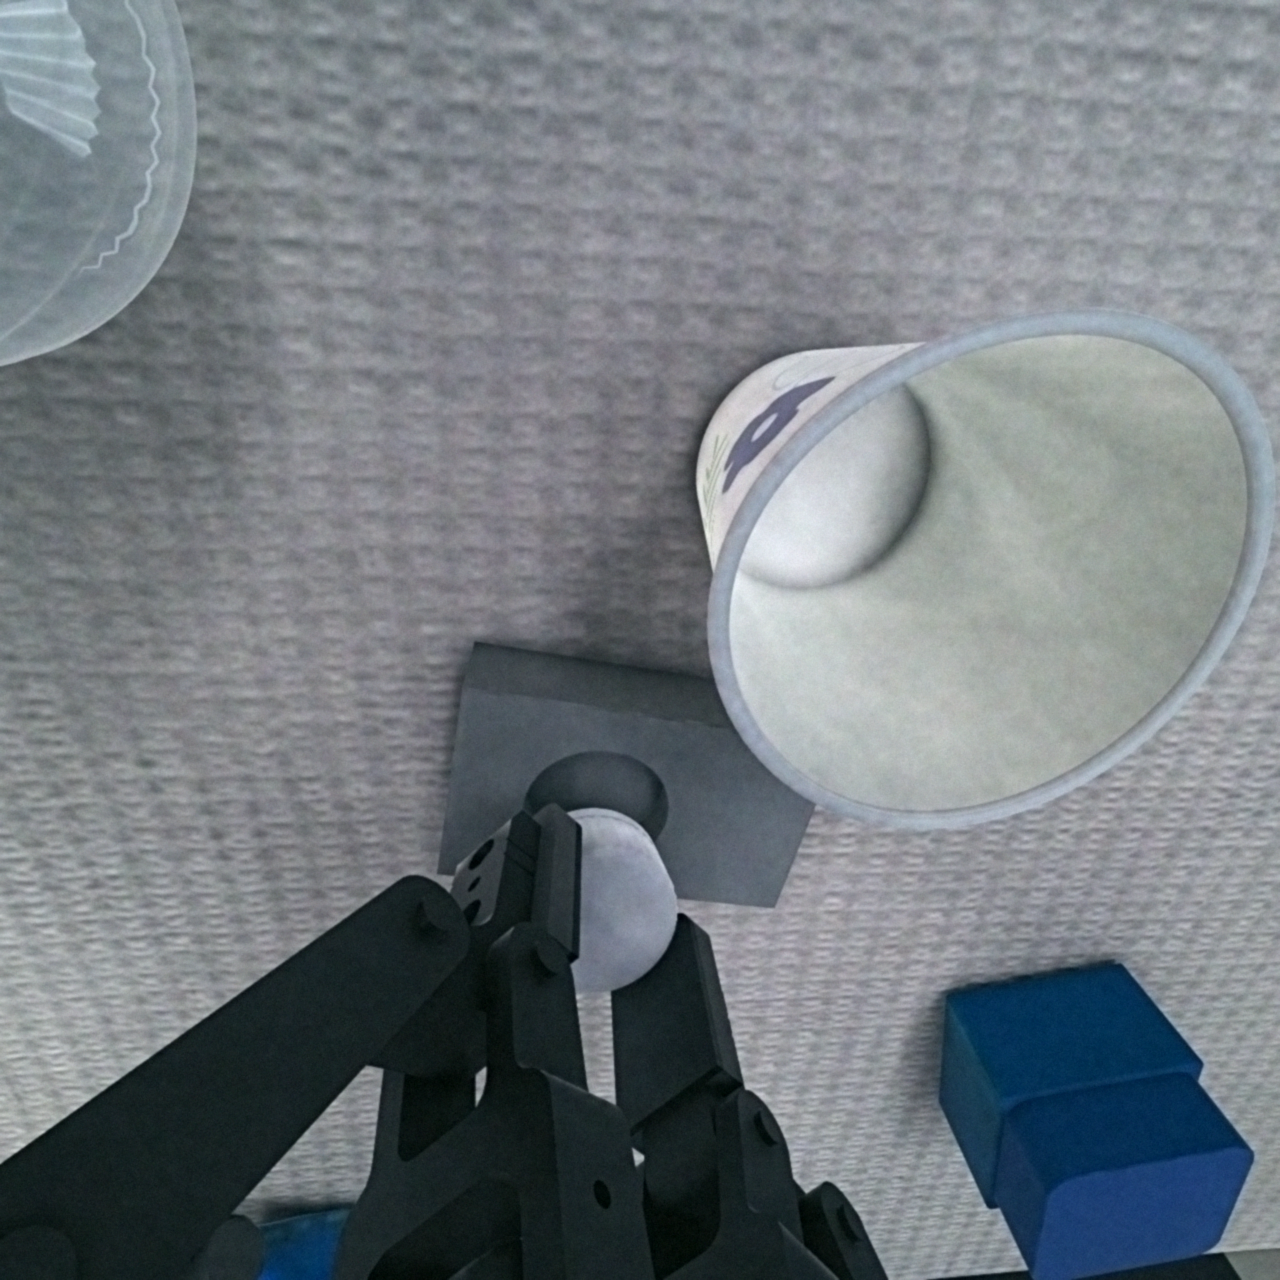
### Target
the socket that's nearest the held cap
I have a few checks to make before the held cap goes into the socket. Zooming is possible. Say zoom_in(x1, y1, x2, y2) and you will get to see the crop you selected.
zoom_in(380, 700, 770, 1090)
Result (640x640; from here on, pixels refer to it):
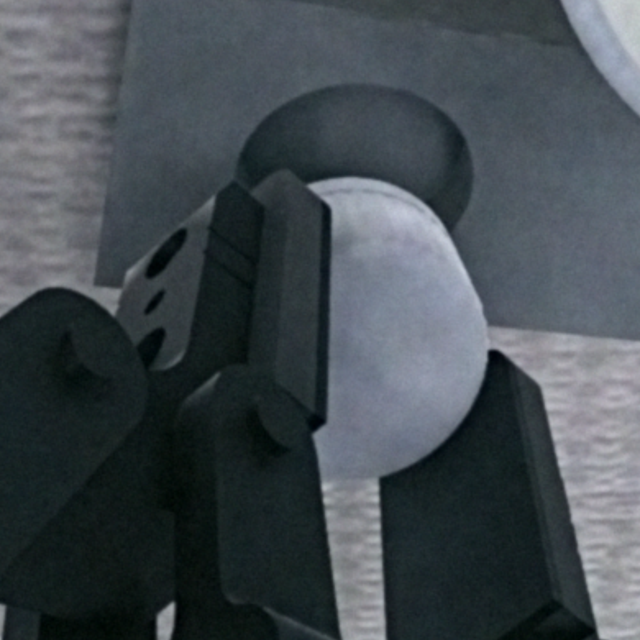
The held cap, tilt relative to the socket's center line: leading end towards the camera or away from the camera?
away
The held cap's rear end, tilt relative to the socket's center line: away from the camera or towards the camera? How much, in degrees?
towards, 15°
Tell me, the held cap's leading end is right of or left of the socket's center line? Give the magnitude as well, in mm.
left, 3 mm
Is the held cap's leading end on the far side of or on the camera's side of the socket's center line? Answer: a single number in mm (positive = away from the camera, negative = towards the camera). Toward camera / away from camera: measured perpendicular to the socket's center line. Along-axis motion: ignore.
2
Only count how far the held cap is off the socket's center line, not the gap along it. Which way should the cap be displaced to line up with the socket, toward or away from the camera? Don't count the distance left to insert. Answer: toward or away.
toward
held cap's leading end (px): x=339, y=291
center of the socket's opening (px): x=354, y=183
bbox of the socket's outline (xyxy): [234, 84, 473, 274]
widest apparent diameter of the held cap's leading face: 248 px
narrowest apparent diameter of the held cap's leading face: 217 px
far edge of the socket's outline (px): x=358, y=274
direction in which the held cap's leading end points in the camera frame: [-0.22, -0.18, 0.96]
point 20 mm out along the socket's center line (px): x=360, y=282
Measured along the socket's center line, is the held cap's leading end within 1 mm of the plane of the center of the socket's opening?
no
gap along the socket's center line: 19 mm
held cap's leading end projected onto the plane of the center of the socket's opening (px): x=336, y=194
